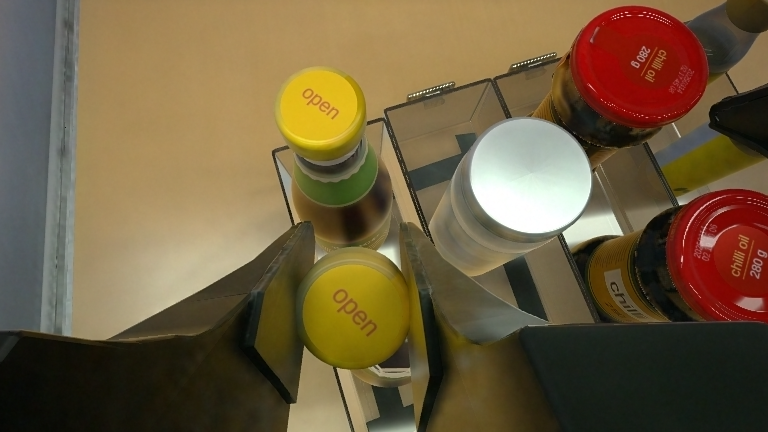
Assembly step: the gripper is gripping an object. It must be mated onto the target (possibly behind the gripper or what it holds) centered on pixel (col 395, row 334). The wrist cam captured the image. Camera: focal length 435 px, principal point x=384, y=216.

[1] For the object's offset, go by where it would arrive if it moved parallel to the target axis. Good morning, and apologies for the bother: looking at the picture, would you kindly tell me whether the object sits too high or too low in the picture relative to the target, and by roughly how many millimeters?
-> Too high, by 10 mm
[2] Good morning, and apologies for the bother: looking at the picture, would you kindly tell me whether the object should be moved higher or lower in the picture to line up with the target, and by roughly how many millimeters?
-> Lower, by 10 mm
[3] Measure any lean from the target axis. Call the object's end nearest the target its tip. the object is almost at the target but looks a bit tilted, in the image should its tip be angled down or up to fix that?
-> its tip should be angled down.
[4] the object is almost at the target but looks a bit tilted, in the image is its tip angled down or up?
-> its tip is angled up.
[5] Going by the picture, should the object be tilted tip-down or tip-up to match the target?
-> tip-down
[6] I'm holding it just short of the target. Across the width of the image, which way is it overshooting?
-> To the left.
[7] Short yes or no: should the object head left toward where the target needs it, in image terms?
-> No
